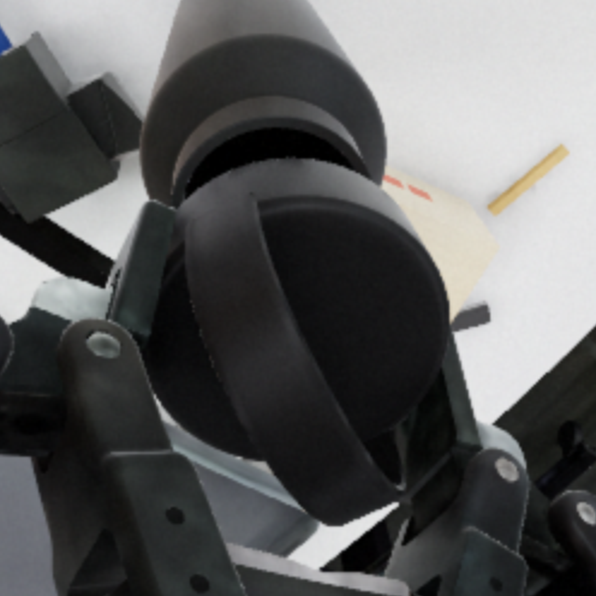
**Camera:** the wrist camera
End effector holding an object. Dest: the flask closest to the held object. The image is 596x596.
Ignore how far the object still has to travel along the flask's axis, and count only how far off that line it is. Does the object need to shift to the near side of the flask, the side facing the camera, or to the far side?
near

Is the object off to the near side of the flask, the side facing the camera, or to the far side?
far

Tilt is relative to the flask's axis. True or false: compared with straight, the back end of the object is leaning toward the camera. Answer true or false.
true

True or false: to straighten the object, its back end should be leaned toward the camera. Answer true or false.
false

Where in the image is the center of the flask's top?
(274, 215)

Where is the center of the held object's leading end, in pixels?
(287, 290)

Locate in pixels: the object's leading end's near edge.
(264, 158)

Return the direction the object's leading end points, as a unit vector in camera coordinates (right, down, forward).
[-0.12, -0.37, 0.92]

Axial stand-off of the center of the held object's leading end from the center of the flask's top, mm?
31.0 mm

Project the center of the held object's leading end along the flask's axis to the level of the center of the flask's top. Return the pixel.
(275, 224)
